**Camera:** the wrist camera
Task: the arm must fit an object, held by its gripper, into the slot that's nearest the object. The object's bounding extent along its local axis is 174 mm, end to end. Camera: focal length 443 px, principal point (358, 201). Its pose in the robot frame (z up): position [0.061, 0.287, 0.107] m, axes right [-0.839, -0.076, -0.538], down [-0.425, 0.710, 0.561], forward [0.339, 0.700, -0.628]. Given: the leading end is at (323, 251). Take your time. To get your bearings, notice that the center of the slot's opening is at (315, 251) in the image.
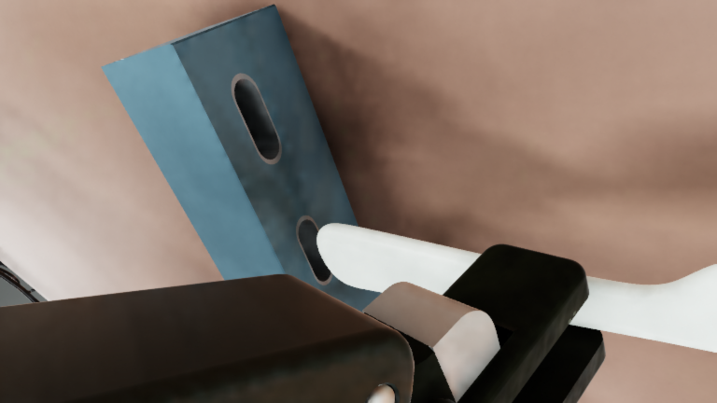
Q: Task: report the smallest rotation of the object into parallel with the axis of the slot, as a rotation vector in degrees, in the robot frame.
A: [2, -4, -3]

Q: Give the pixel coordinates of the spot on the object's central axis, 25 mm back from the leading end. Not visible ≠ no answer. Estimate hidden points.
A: (379, 262)

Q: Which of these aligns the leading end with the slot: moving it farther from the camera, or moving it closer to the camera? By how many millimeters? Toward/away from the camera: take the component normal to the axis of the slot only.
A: 4.8 mm farther

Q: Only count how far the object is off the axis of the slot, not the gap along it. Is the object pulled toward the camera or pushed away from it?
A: pulled

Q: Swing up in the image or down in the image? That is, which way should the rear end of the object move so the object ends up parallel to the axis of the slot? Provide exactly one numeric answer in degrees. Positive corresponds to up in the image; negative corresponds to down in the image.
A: 1

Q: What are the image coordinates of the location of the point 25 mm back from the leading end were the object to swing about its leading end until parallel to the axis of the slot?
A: (384, 261)

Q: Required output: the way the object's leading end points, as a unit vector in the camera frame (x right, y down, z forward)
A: [-0.71, -0.05, 0.70]

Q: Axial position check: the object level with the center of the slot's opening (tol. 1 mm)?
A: no

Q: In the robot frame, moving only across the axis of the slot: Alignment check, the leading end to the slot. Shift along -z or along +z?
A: -z

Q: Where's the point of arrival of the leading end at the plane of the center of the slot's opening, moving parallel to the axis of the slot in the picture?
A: (306, 248)

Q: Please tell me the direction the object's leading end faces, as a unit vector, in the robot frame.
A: [0.86, 0.51, -0.08]

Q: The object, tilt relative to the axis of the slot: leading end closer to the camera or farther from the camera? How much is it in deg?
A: 6° farther

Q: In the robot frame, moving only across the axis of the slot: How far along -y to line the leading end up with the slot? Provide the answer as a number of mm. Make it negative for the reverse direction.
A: -3.3

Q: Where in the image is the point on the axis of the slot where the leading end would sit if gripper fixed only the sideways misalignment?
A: (332, 254)
